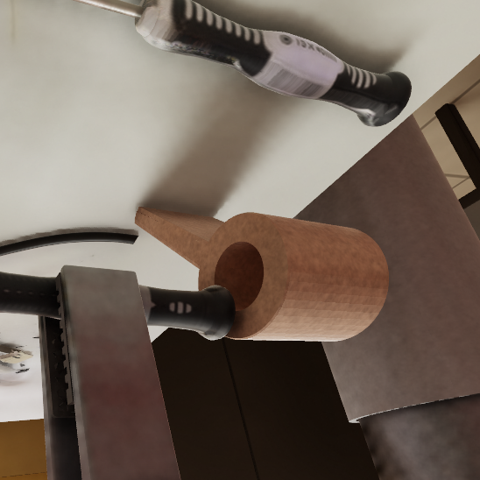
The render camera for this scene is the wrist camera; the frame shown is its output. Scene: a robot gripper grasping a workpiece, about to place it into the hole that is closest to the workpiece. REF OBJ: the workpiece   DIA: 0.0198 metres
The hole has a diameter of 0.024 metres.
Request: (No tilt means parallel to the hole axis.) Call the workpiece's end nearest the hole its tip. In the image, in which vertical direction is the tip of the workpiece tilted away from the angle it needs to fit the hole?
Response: Down

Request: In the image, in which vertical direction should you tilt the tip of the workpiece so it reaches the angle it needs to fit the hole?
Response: Up

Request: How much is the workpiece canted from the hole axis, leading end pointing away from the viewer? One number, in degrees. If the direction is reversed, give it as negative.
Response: -1

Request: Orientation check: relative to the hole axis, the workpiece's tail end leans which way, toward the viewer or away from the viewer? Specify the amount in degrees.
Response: 1 deg away

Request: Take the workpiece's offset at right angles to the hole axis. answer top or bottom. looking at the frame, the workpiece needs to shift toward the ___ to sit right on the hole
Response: top

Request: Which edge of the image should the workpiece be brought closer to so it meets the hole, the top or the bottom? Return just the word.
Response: top

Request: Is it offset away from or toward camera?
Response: Away

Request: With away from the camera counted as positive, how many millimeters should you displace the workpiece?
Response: -6 mm

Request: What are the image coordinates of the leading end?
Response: (219, 313)

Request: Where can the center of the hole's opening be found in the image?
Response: (237, 276)

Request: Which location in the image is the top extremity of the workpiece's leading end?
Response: (222, 286)

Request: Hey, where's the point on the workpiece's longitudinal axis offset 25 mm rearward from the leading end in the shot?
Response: (160, 307)

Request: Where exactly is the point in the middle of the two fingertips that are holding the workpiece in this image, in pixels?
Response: (84, 290)

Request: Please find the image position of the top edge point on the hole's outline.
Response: (240, 241)

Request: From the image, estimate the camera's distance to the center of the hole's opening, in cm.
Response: 16.4 cm

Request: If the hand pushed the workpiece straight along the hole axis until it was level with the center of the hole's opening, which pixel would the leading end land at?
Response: (221, 313)
